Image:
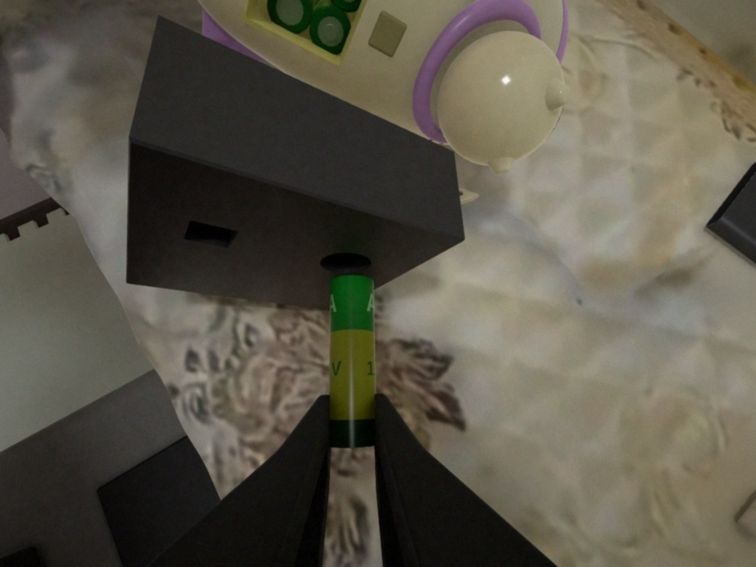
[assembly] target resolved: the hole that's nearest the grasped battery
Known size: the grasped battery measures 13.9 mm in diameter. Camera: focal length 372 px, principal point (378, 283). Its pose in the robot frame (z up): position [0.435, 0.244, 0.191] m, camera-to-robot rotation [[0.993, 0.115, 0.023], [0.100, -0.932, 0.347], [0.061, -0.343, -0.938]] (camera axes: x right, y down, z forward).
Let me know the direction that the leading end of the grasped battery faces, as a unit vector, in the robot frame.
[-0.13, 0.99, 0.03]
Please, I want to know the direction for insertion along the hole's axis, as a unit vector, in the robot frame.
[-0.13, 0.99, 0.00]
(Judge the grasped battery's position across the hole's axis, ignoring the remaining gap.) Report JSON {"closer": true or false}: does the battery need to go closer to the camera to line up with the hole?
{"closer": true}
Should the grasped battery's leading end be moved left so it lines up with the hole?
yes
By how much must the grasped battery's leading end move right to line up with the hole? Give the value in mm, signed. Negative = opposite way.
-2.0
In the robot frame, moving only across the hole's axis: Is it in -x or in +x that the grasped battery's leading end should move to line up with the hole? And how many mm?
1.9 mm -x
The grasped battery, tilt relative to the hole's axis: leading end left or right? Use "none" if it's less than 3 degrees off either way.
none
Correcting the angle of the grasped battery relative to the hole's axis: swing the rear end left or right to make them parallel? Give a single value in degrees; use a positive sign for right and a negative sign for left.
0
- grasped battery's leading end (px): (352, 278)
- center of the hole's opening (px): (345, 263)
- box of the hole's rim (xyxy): [319, 252, 371, 272]
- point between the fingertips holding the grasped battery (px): (352, 410)
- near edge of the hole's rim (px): (345, 252)
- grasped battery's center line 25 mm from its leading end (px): (352, 355)
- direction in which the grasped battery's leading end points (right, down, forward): [-0.02, -0.95, 0.31]
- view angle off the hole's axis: 67 degrees
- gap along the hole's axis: 1.7 mm
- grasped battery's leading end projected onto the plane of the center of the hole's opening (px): (352, 273)
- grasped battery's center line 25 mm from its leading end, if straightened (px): (352, 355)
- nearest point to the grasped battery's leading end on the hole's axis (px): (345, 268)
